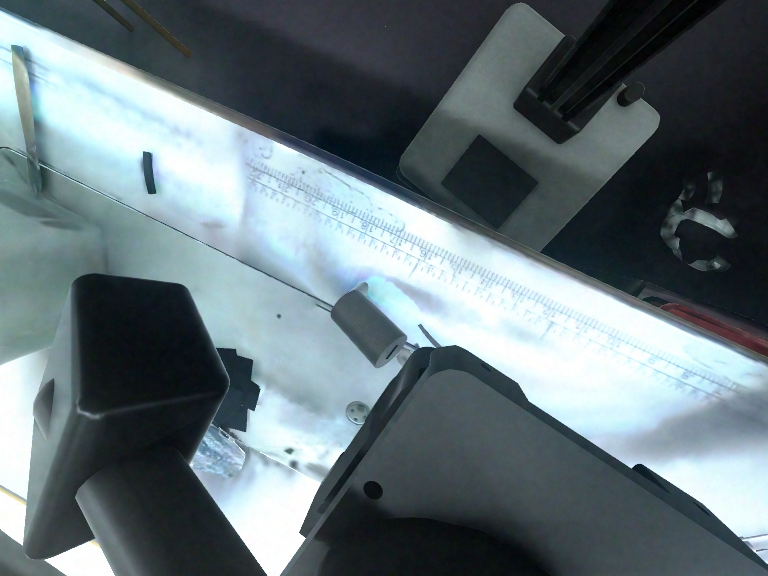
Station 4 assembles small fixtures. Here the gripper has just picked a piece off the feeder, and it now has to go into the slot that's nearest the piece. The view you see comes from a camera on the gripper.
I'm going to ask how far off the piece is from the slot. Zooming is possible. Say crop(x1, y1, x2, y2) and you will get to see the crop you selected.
crop(350, 310, 450, 410)
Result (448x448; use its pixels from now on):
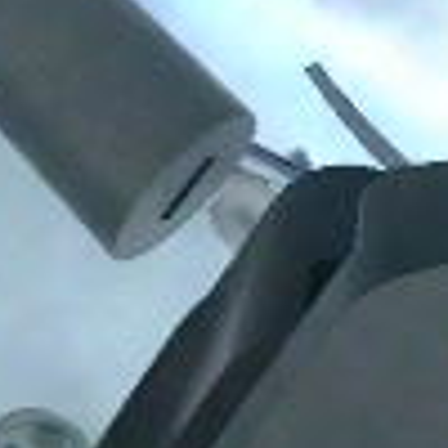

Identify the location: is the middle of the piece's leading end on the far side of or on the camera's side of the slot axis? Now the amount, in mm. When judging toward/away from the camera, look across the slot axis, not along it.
Unclear from this view: somewhere between 9.0 mm to the camera's side and 2.0 mm to the far side. A closer look or another angle would help.
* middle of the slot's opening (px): (187,188)
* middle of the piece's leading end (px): (222,189)
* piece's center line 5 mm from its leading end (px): (247,213)
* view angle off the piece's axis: 70°
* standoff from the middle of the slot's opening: 3.8 mm
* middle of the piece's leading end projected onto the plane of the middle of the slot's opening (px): (204,170)
